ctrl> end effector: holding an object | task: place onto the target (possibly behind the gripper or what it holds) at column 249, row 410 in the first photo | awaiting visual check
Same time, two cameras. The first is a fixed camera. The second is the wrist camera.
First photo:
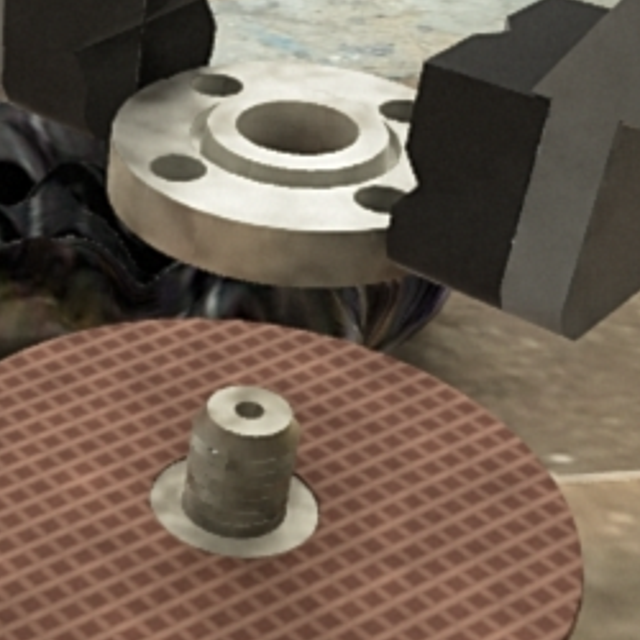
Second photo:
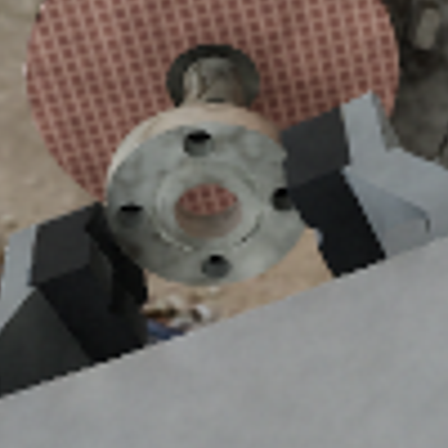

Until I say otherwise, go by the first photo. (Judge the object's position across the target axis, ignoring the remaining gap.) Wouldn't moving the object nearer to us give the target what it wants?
Yes
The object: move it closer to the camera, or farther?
Closer
